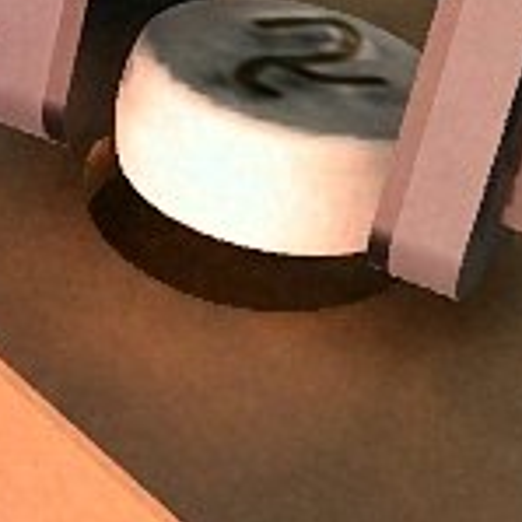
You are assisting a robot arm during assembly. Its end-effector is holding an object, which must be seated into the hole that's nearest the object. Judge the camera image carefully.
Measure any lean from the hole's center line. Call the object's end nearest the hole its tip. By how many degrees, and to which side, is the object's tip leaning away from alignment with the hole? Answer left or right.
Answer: 2 degrees, left
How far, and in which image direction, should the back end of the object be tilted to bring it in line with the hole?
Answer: 2° to the left
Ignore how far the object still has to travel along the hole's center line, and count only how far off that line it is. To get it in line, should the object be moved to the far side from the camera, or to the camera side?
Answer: To the far side from the camera, 1.7 mm.
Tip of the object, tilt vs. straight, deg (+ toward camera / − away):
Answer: 10°
